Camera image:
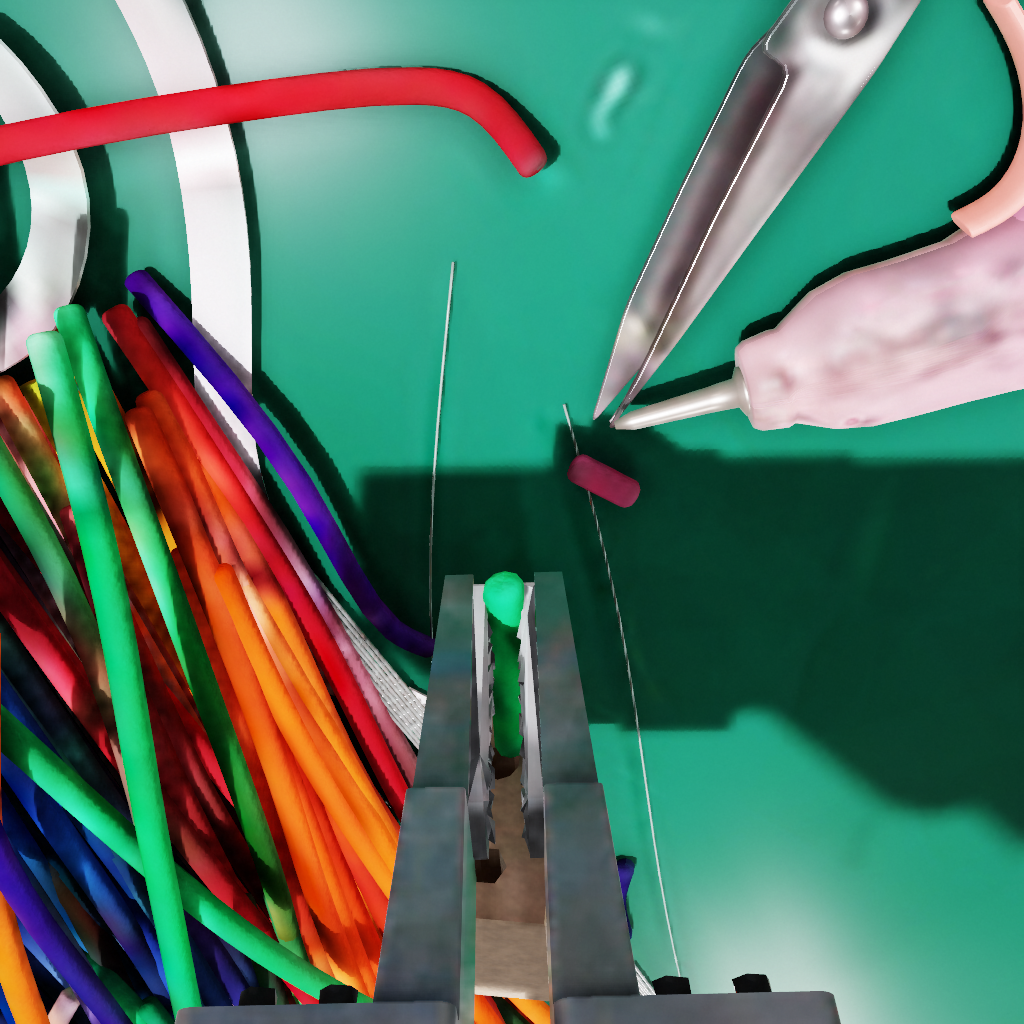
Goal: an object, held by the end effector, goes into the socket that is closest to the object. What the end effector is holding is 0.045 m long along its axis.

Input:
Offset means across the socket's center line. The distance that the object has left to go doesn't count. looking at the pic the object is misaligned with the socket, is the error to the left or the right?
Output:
to the right
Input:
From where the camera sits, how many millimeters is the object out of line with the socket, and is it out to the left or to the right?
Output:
3 mm, to the right
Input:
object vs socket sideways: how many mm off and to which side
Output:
3 mm, right
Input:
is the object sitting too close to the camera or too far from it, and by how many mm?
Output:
too far from the camera, 2 mm
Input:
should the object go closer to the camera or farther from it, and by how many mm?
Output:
closer to the camera, 2 mm
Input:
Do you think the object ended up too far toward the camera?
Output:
No
